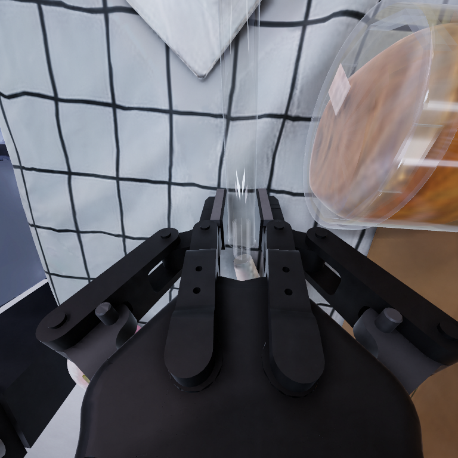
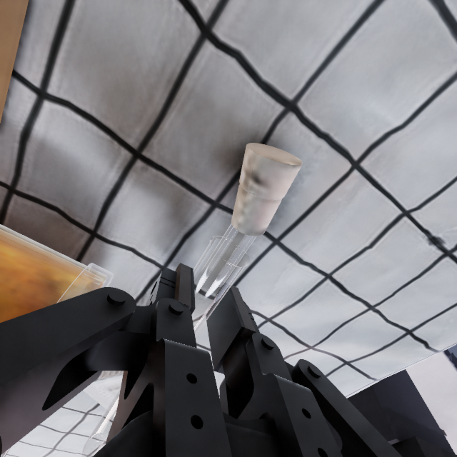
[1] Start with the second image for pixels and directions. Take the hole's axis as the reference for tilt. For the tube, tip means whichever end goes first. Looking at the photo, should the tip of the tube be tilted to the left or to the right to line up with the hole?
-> To the left.

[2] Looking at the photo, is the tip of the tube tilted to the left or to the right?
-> To the right.

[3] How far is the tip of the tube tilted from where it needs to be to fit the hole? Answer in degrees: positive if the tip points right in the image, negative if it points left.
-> +13.1°

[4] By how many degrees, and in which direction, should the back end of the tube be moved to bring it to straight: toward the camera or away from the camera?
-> 9.2°, away from the camera

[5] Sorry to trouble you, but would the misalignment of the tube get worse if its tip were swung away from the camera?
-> Yes

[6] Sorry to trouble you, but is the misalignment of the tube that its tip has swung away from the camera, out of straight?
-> Yes

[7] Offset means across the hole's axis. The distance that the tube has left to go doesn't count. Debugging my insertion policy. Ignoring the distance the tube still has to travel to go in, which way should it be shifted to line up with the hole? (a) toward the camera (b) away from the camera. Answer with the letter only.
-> a

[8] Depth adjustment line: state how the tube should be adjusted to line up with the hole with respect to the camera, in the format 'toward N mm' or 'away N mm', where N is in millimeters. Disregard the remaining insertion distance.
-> toward 2 mm

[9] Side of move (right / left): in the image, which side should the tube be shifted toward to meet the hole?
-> Right

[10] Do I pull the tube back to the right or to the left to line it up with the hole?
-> right
